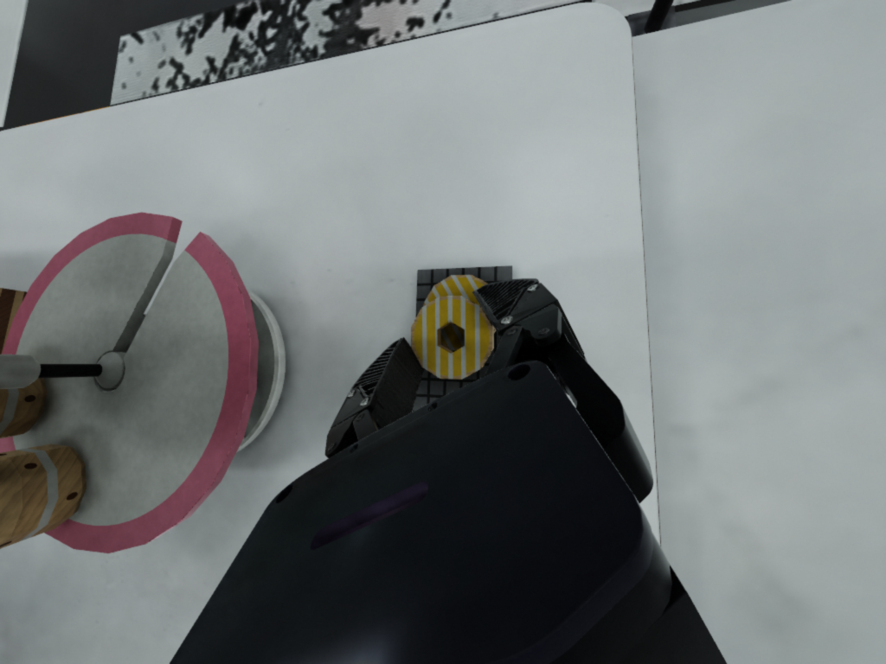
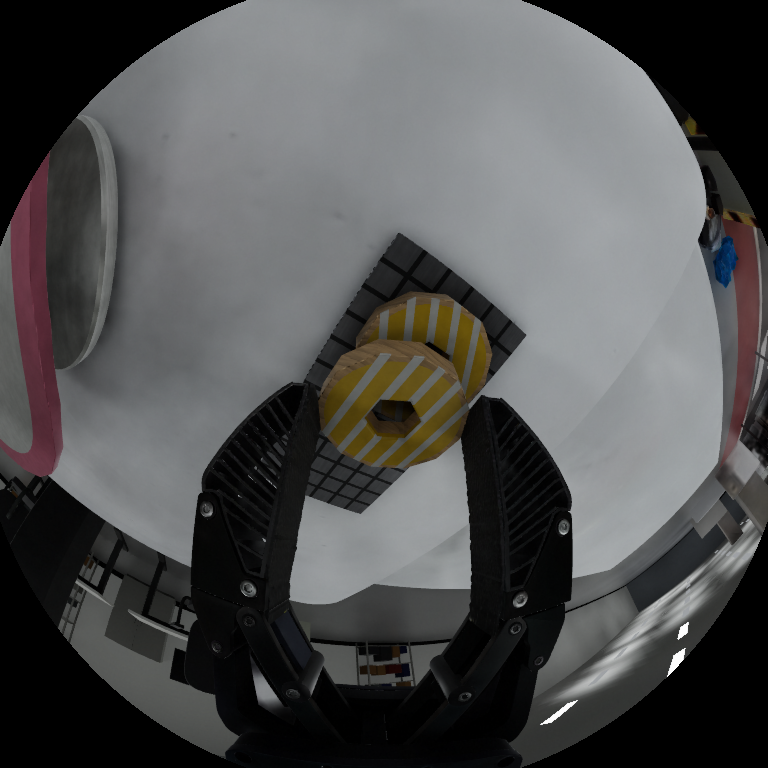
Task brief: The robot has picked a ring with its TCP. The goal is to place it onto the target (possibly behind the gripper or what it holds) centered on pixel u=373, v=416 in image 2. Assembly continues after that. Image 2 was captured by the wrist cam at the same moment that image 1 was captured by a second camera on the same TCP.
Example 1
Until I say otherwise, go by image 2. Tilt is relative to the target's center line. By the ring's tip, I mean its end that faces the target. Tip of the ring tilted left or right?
Right

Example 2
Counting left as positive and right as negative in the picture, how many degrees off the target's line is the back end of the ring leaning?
7°

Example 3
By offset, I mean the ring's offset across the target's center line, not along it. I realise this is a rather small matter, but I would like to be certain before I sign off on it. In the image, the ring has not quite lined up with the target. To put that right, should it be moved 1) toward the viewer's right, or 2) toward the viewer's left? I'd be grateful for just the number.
2

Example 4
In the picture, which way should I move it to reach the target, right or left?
left

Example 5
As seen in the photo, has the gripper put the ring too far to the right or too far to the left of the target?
It has put it too far to the right.

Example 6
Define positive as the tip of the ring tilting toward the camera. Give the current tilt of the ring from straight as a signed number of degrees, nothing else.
4

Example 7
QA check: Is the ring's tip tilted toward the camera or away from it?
The tip is tilted 4° toward the camera.

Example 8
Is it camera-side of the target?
Yes.
